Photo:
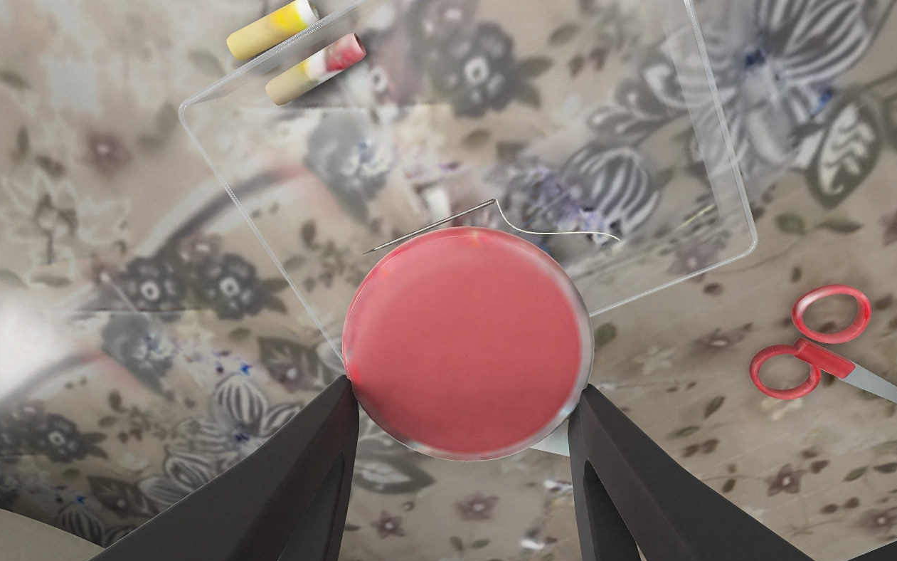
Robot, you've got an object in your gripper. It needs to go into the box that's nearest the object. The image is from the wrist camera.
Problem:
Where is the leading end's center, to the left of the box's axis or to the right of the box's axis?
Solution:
left

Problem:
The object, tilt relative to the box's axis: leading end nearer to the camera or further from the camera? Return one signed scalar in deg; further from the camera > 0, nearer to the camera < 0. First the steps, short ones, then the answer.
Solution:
Leading end at [467, 344]
10 mm back along its center line: [466, 367]
If it were straight, that would be at [466, 373]
The difference has a component of 6.0 px nearer to the camera
At about 4.68 px/mm, that's 6.0 / 4.68 = 1.3 mm
Its tail end leans asin(1.3 / 10) = 7° that way, so its leading end points further from the camera
Answer: 7

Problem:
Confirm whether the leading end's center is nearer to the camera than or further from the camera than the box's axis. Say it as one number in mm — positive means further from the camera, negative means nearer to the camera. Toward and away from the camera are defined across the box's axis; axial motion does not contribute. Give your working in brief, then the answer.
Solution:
Leading end at [467, 344], box at [476, 182]
Gap along the axis ≈ 26.2 mm
Pushed straight in, it lands at [469, 287]
Its miss has a component of 105.3 px further from the camera
Scale that way ≈ 4.09 px/mm
Offset = 105.3 / 4.09 = 25.7 mm
Answer: 25.7
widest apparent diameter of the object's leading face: 242 px
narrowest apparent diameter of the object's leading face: 222 px
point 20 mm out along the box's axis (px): [475, 208]
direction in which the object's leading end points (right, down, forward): [0.04, -0.30, 0.95]
